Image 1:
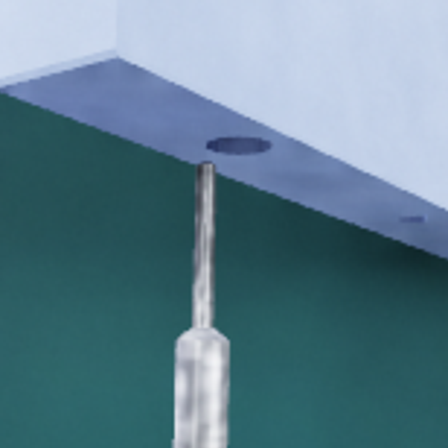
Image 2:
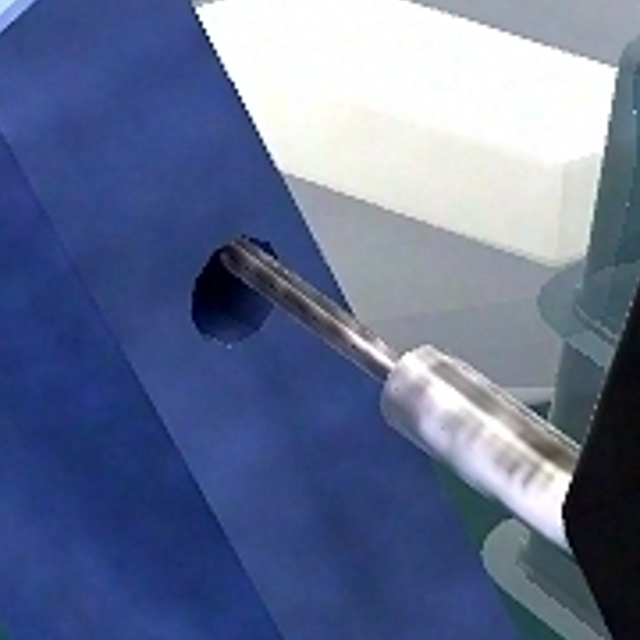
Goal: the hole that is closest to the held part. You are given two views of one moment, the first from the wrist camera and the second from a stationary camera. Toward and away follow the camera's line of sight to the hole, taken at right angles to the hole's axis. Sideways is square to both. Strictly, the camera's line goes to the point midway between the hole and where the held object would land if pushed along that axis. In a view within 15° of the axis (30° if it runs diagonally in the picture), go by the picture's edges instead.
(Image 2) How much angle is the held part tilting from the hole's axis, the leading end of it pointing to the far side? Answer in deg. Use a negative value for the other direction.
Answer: -3
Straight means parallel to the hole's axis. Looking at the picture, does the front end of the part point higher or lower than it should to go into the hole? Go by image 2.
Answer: higher
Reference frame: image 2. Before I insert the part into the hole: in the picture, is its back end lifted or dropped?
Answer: Dropped
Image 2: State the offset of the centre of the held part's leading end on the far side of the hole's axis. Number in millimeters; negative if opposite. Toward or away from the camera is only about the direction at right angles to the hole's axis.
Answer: -5
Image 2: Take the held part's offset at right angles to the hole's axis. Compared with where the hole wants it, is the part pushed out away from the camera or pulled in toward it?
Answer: Pulled in
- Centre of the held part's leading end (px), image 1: [206, 162]
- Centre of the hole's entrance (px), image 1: [239, 145]
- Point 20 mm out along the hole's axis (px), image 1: [237, 322]
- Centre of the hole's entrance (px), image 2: [236, 291]
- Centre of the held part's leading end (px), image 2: [231, 249]
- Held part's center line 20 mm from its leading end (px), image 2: [425, 393]
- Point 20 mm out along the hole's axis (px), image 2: [436, 395]
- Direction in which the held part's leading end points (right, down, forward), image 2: [-0.52, -0.44, 0.73]
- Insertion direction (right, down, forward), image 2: [-0.54, -0.32, 0.78]
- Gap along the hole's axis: 3 mm
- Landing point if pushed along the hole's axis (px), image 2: [200, 234]
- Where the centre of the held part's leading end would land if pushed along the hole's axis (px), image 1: [206, 133]
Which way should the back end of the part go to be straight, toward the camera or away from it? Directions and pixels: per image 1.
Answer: Toward the camera, by 8°.
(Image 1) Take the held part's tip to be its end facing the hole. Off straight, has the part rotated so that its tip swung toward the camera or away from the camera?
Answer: Toward the camera
